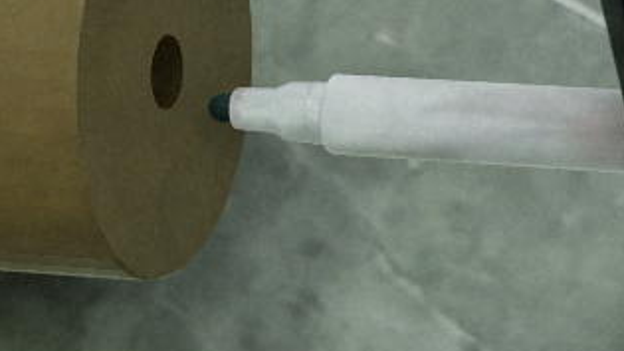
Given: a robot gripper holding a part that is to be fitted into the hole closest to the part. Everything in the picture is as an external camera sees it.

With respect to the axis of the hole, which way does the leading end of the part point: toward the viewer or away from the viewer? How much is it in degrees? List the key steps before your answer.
Leading end at x=209, y=106
50 mm back along its center line: x=615, y=131
If it were straight, that would be at x=611, y=129
The difference has a component of 4.4 px away from the viewer
At about 3.13 px/mm, that's 4.4 / 3.13 = 1.4 mm
Its tail end leans asin(1.4 / 50) = 2° that way, so its leading end points toward the viewer
Final answer: toward, 2 degrees
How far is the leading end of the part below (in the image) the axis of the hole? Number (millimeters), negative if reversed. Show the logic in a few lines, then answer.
Leading end at x=209, y=106, hole at x=167, y=72
Gap along the axis ≈ 5.9 mm
Pushed straight in, it lands at x=163, y=103
Its miss has a component of 31.9 px toward the bottom of the picture
Scale that way ≈ 8.59 px/mm
Offset = 31.9 / 8.59 = 3.7 mm
Final answer: +3.7
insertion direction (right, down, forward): [-0.91, -0.07, 0.41]
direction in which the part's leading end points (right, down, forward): [-0.92, -0.07, 0.39]
